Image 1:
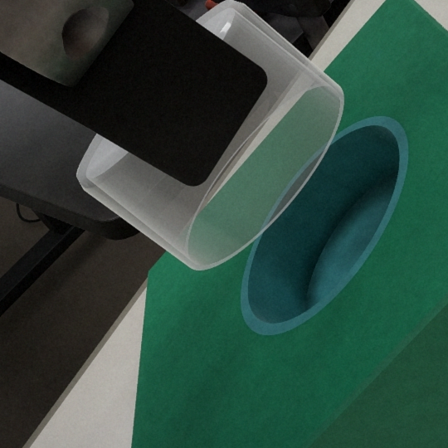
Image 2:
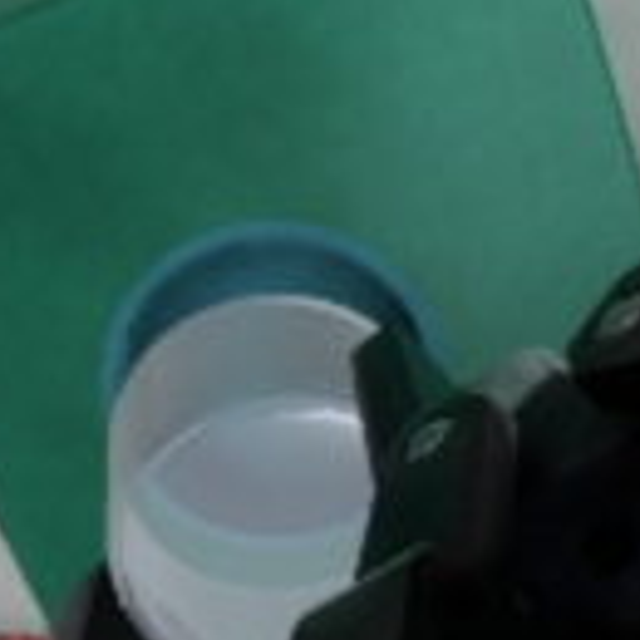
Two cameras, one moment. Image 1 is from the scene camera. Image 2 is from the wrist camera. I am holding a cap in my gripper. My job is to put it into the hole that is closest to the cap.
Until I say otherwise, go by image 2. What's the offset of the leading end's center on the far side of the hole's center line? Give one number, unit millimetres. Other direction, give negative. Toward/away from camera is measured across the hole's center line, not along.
2

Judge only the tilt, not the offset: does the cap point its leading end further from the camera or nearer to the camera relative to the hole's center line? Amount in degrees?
Nearer, 3 degrees

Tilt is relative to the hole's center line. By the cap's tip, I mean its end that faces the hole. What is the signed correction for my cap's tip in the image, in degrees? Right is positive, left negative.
4°

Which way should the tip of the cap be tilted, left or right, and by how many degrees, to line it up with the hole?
Right, 4 degrees
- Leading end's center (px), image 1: (263, 171)
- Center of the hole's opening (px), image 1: (319, 218)
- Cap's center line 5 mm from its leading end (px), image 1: (243, 156)
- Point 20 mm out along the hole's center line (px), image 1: (243, 169)
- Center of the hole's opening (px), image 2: (274, 394)
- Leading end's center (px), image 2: (275, 454)
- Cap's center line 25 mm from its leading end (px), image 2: (289, 552)
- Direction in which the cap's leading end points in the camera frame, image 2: [-0.04, -0.38, 0.93]
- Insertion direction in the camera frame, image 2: [0.03, -0.33, 0.94]
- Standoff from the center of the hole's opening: 17 mm
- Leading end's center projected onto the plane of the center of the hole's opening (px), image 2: (276, 407)
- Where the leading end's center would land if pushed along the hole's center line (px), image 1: (326, 213)

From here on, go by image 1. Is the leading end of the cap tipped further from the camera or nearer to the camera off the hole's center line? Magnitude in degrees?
Nearer, 1 degree

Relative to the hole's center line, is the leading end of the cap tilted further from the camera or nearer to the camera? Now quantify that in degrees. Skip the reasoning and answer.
Nearer, 1 degree
